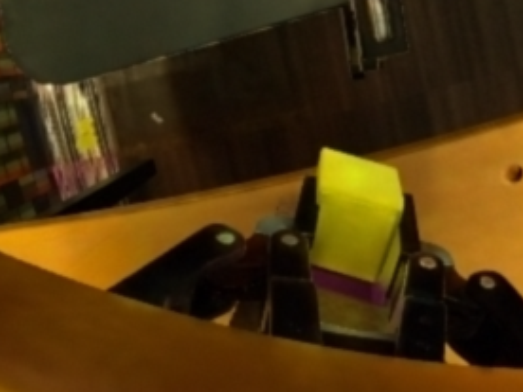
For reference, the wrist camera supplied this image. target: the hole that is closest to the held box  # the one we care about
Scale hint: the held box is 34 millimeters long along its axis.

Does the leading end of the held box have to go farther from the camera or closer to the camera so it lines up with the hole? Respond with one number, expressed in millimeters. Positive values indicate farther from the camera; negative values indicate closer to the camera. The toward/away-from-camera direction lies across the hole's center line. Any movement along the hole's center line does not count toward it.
-3.6
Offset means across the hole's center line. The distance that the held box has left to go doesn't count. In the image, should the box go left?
No
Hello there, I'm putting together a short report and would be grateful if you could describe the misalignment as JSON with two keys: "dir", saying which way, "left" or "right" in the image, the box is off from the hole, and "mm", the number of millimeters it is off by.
{"dir": "left", "mm": 3.6}
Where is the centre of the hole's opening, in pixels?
(344, 267)
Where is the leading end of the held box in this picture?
(340, 249)
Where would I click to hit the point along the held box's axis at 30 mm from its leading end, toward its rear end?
(357, 187)
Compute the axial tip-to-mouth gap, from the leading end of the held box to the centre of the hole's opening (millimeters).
5.3 mm
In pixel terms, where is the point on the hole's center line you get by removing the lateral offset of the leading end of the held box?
(347, 257)
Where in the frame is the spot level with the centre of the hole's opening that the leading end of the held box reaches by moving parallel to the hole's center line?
(337, 259)
